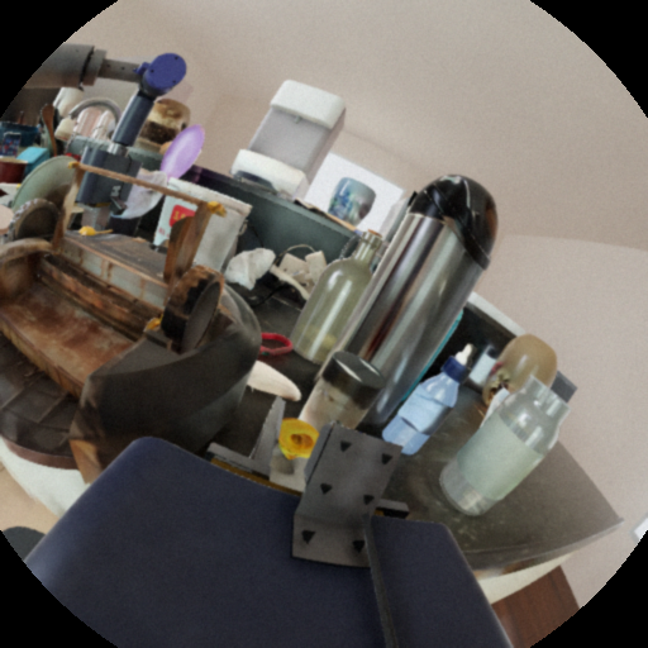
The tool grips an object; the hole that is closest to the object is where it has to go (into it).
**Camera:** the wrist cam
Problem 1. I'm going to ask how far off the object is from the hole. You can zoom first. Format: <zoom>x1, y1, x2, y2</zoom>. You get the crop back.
<zoom>220, 380, 350, 510</zoom>
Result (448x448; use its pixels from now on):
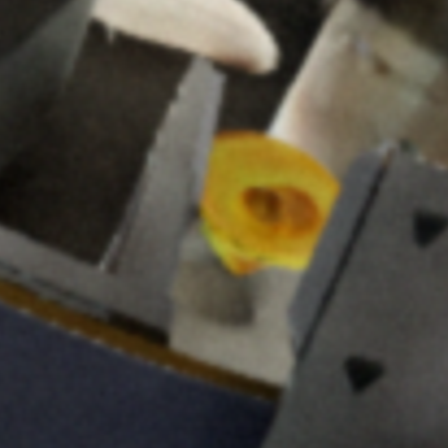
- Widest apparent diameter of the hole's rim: 113 px
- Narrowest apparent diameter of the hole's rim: 80 px
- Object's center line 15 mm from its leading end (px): (269, 200)
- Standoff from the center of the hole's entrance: 19.2 mm
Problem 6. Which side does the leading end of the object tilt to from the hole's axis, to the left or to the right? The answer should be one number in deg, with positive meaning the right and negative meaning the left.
1
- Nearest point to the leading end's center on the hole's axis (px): (251, 231)
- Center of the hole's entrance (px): (219, 280)
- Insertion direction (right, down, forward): [-0.45, 0.84, 0.30]
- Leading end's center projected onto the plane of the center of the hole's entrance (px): (209, 292)
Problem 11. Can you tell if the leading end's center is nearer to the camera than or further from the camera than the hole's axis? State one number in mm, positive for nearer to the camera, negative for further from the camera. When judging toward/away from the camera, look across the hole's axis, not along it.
5.1
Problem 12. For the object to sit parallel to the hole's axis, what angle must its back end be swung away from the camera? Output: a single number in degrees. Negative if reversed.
-1
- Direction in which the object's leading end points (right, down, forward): [-0.44, 0.85, 0.28]
